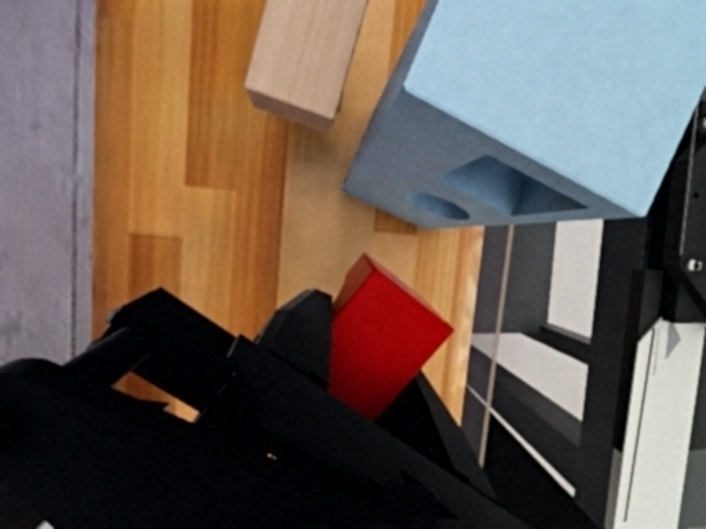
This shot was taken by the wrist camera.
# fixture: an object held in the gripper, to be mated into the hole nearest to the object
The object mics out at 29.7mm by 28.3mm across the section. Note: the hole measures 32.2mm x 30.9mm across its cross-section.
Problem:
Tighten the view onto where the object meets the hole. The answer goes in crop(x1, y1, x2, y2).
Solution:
crop(180, 50, 600, 470)
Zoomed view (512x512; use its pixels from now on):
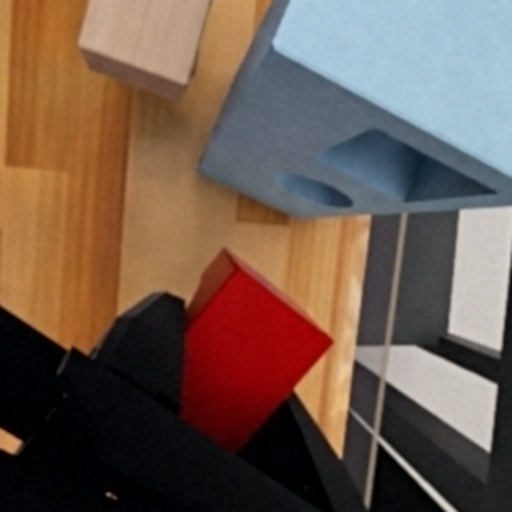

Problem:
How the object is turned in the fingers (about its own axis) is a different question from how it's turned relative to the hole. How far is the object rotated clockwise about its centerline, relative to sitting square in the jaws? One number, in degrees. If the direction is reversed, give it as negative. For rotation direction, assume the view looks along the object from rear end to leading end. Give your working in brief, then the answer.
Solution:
Across its leading end, its midline runs from (230, 254) to (314, 320)
Square in the fingers, that would run from (230, 253) to (315, 320)
So it's rolled about 1° clockwise
Final answer: 1

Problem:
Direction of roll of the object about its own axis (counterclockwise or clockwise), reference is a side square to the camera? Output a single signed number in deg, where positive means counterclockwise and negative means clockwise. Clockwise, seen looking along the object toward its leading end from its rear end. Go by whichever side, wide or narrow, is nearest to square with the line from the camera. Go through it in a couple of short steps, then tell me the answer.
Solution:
Across its leading end, its midline runs from (230, 254) to (314, 320)
Square to the camera, that would run from (230, 252) to (319, 326)
So it's rolled about 21° clockwise
Final answer: -21

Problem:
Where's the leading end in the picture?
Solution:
(273, 288)

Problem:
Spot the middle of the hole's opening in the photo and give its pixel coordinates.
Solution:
(391, 172)

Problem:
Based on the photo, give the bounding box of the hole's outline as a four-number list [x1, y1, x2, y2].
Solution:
[309, 127, 501, 203]

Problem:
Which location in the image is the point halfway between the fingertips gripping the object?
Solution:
(199, 361)

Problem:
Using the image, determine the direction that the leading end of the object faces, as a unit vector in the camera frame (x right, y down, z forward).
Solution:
[0.63, -0.77, -0.11]

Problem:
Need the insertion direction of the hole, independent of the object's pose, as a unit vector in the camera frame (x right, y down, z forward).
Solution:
[0.39, -0.92, -0.04]

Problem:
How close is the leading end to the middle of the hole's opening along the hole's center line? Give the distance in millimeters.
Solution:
38.0 mm

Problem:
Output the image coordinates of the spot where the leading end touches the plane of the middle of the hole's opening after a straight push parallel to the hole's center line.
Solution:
(331, 153)
